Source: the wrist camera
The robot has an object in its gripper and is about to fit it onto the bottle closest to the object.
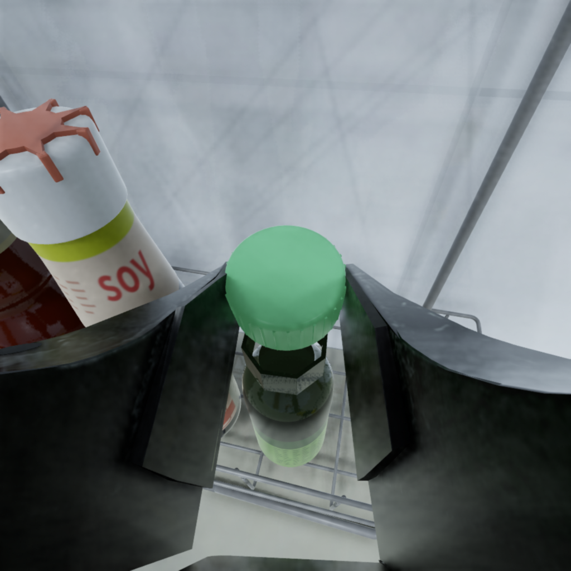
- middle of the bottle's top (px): [286, 336]
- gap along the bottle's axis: 11.4 mm
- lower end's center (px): [286, 298]
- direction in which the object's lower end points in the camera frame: [0.04, 0.48, 0.87]
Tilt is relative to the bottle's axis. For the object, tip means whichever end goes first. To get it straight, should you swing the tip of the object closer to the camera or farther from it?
closer
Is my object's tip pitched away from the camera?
Yes.
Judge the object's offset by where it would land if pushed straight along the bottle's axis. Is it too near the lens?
No
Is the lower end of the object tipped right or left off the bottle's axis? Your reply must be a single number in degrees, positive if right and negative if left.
1
